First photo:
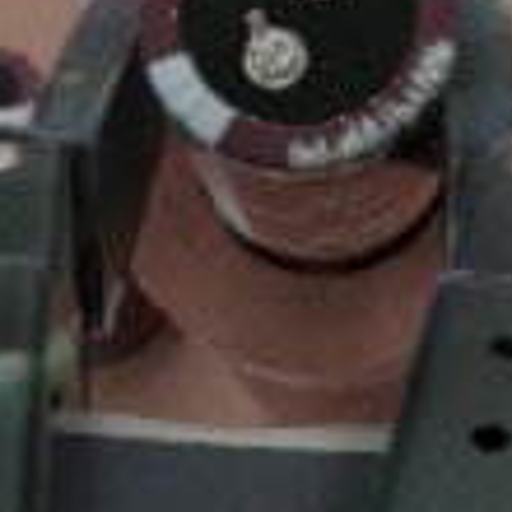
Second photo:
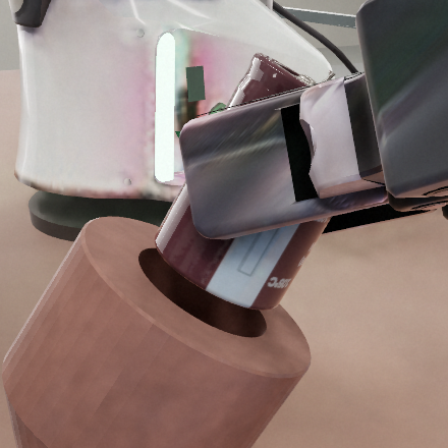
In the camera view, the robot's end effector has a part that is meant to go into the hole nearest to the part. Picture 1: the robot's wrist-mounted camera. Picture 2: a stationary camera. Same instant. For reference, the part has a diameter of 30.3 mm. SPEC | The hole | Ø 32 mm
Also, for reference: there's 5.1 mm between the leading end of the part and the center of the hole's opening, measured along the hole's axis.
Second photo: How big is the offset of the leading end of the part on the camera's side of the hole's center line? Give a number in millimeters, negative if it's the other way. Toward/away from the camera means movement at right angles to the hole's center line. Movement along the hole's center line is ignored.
0
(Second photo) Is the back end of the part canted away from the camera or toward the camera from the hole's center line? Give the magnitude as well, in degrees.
away, 1°
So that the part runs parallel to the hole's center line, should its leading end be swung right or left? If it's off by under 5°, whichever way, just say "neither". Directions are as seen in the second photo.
neither
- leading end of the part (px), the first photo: (322, 140)
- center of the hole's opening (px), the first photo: (324, 150)
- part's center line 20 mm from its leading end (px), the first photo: (313, 92)
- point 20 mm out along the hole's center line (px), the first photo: (317, 114)
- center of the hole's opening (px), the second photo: (204, 291)
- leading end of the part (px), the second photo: (216, 272)
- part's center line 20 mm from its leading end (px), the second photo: (261, 195)
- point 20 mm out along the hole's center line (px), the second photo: (253, 217)
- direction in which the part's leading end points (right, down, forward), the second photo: [-0.52, 0.82, 0.22]
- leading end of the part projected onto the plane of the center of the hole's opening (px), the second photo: (204, 291)
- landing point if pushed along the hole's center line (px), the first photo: (324, 149)
